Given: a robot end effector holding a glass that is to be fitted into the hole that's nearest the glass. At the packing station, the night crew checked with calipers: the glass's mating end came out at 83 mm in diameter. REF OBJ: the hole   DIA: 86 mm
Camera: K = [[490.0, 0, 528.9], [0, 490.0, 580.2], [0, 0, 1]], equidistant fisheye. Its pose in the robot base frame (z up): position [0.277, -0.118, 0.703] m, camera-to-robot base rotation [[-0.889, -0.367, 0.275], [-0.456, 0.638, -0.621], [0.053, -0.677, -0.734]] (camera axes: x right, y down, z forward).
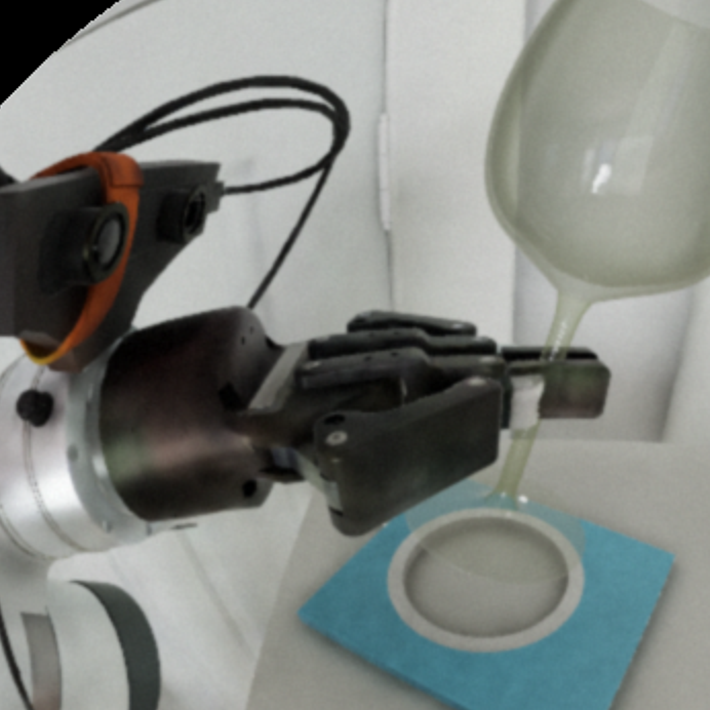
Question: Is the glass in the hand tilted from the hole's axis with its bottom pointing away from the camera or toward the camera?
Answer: toward

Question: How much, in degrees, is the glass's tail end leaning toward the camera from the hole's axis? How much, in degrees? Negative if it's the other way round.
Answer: -2
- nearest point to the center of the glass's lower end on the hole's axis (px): [484, 507]

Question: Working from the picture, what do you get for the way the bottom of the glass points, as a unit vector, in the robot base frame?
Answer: [0.20, 0.16, -0.97]
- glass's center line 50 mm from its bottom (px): [530, 421]

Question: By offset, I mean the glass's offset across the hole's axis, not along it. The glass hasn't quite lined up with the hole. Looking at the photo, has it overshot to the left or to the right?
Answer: It has overshot to the right.

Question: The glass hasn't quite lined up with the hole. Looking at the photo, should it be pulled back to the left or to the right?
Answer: It should be pulled back to the left.
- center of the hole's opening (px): [485, 570]
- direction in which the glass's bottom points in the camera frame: [-0.30, 0.68, 0.67]
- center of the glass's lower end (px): [496, 518]

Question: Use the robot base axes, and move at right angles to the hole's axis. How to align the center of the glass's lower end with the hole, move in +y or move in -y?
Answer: -y
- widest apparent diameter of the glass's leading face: 186 px
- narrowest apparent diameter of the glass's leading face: 112 px

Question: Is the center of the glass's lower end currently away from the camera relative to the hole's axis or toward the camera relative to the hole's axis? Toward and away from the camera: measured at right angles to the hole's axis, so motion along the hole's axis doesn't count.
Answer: toward

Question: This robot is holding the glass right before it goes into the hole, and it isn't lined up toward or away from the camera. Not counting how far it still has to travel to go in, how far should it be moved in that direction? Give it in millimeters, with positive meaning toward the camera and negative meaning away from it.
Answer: -8 mm
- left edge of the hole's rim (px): [403, 570]

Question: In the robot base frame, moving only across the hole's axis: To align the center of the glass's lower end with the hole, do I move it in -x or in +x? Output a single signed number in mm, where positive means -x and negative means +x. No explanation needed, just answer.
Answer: -9

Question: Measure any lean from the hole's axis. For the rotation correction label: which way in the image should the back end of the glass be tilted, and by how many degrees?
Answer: Left, 15°

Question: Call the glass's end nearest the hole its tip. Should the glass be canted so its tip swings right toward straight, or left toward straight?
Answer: Right
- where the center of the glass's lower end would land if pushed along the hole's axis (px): [495, 582]
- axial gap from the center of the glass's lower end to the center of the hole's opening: 42 mm

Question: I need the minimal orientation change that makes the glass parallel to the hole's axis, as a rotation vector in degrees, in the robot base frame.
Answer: [-9, 12, 0]
